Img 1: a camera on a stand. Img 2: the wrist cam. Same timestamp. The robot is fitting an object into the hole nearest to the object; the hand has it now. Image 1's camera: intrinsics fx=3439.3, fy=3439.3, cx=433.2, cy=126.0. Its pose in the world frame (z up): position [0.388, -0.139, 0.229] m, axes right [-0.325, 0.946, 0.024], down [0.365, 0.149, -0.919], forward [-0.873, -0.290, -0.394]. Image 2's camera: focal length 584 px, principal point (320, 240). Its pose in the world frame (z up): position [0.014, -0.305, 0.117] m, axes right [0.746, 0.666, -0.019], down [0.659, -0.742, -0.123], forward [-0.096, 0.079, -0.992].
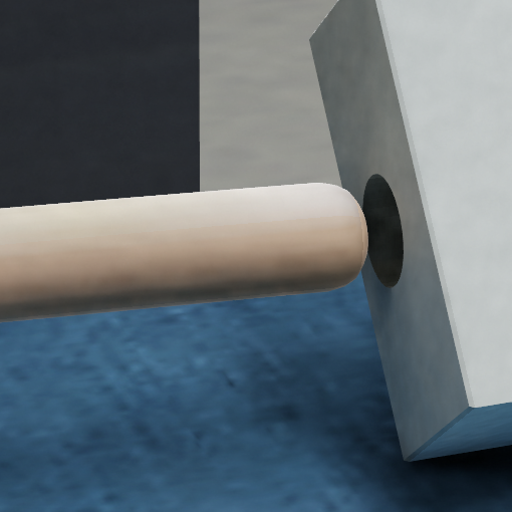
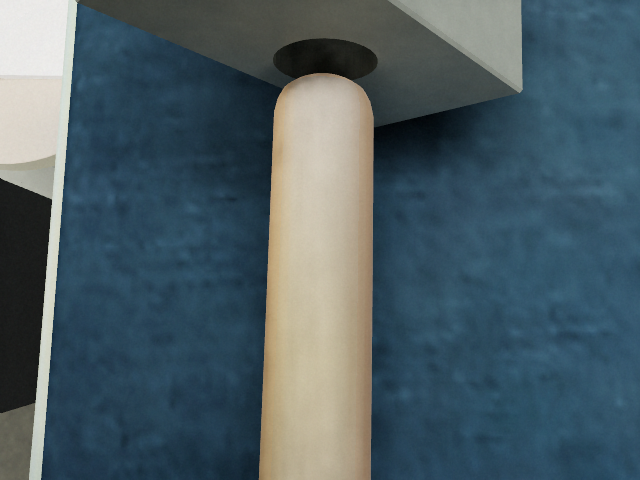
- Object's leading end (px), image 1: (358, 234)
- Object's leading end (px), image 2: (324, 85)
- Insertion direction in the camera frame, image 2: [0.03, -0.99, 0.12]
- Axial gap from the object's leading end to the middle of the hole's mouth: 3.5 mm

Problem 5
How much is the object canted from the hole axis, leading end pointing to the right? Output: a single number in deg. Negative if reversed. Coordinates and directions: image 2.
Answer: +1

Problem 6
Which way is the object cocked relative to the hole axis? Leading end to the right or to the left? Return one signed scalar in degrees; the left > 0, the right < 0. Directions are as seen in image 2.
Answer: -1
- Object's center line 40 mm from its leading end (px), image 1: (71, 260)
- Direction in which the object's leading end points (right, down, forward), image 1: [0.93, -0.08, 0.35]
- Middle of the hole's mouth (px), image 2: (325, 62)

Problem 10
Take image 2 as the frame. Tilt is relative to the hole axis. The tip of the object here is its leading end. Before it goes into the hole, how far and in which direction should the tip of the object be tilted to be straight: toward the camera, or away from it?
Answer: 3° toward the camera

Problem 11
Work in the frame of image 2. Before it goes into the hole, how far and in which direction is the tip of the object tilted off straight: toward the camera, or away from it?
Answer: 3° away from the camera
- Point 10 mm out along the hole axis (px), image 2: (323, 126)
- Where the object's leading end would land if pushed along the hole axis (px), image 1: (382, 230)
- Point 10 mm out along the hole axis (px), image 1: (313, 240)
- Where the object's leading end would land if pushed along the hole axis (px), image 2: (325, 62)

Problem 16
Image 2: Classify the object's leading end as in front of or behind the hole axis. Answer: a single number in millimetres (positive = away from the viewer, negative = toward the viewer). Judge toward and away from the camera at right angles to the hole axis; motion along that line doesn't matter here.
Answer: 0.0
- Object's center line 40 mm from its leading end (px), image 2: (312, 356)
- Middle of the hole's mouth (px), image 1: (382, 230)

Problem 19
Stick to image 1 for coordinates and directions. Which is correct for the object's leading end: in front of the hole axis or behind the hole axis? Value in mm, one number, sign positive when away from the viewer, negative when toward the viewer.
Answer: 0.0

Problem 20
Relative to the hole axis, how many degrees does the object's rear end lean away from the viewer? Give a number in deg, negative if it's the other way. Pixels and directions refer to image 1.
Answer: -1
